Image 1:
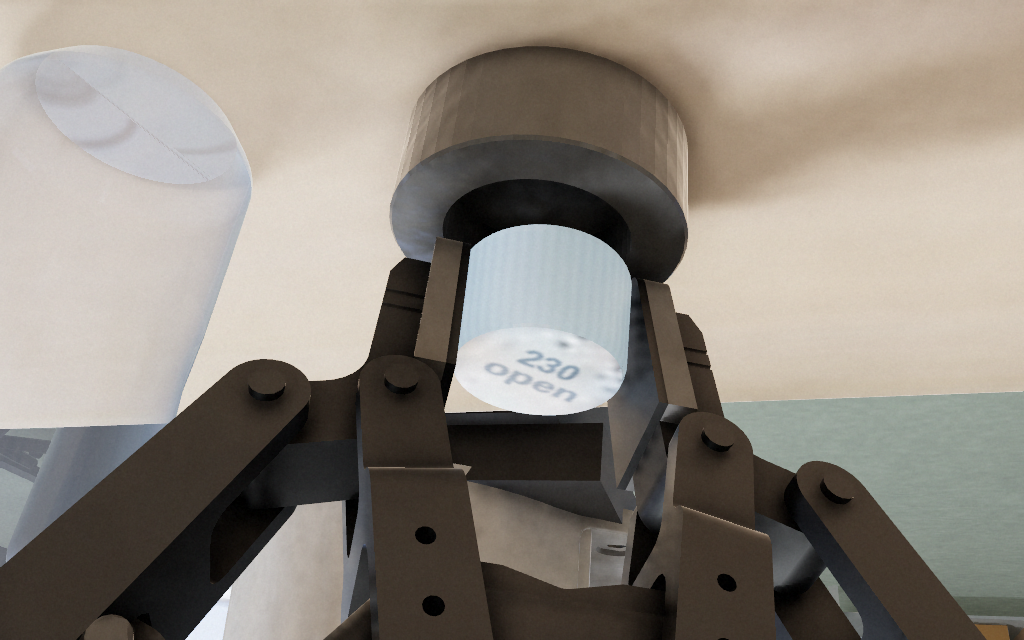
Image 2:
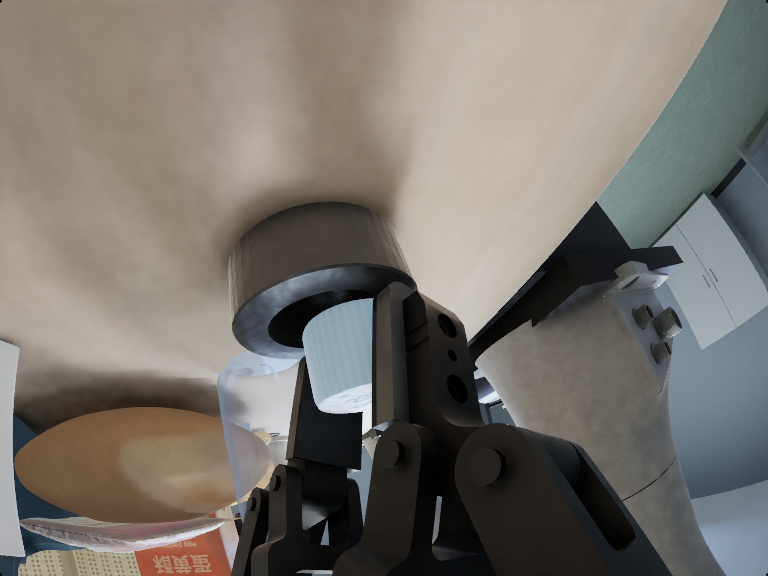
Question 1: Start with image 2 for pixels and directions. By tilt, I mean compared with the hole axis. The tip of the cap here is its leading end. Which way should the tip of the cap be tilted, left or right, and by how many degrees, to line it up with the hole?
Left, 3 degrees

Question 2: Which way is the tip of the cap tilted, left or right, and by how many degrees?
Right, 3 degrees

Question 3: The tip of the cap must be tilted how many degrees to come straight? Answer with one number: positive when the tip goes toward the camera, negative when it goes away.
+3°

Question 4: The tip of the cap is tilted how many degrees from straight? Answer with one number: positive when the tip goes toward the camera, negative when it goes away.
-3°

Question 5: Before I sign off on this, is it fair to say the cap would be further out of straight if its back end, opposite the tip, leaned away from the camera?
No

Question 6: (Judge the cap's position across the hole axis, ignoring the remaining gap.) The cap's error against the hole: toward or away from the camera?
Away

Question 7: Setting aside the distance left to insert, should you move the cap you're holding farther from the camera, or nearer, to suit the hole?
Nearer

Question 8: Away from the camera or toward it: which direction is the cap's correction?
Toward the camera.

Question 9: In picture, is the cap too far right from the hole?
Yes
